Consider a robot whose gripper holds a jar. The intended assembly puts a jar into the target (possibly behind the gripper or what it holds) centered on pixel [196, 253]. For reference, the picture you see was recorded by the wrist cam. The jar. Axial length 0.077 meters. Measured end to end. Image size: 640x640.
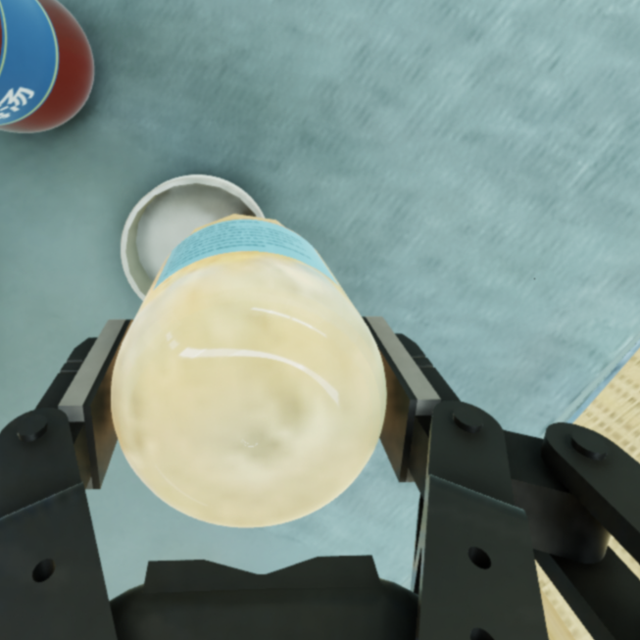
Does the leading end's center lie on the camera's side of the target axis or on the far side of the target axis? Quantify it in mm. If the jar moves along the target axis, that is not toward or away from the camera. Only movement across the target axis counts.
far side, 5 mm

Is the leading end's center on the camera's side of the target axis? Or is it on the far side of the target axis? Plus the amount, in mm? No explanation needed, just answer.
far side, 5 mm

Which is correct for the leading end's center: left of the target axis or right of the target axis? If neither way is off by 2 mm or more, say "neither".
right

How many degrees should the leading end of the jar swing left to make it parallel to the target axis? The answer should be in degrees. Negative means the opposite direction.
0

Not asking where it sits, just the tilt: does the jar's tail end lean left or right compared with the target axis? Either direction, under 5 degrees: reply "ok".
ok

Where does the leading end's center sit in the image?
(243, 290)

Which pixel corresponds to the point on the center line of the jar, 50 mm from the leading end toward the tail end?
(247, 362)

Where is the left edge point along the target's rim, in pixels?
(125, 244)

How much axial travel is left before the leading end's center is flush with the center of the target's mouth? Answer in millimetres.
24 mm

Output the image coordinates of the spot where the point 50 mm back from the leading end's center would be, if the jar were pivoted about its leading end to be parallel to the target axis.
(246, 361)

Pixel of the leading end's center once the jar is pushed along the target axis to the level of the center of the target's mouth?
(242, 269)
